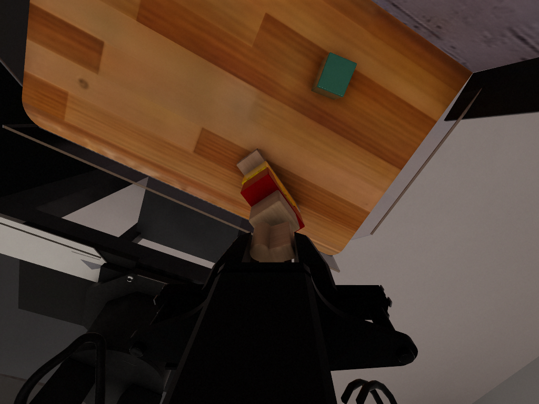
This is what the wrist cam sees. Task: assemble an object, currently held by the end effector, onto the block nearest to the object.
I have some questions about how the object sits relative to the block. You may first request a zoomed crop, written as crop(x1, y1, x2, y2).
crop(210, 160, 320, 270)
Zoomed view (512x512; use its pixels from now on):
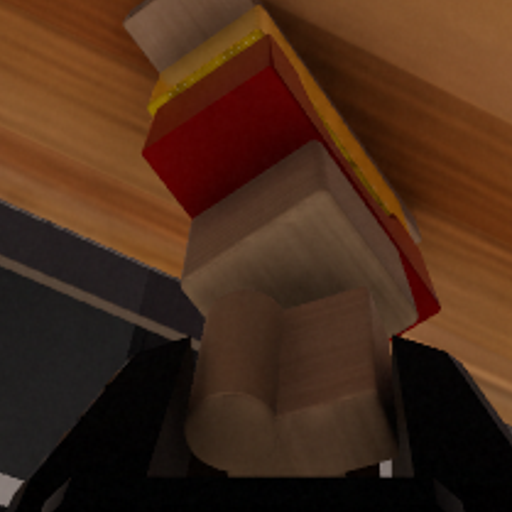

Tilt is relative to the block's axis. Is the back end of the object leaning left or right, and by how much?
Left, 3°

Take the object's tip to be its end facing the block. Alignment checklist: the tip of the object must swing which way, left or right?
left

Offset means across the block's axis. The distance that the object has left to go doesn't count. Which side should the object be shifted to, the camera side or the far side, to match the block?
The camera side, 2.3 mm.

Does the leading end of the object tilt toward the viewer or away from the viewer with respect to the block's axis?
Toward

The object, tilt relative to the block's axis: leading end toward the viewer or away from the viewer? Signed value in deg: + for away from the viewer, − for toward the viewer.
-4
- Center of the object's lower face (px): (295, 364)
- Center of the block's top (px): (300, 305)
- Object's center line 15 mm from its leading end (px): (292, 427)
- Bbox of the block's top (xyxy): [175, 189, 422, 410]
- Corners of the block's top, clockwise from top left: (175, 286), (325, 189), (422, 323), (277, 410)
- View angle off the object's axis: 34°
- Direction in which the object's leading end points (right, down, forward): [0.04, -0.42, 0.91]
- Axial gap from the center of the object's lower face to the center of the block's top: 14.7 mm
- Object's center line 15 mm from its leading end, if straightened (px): (298, 421)
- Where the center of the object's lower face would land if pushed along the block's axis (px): (293, 318)
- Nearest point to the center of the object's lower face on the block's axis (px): (303, 350)
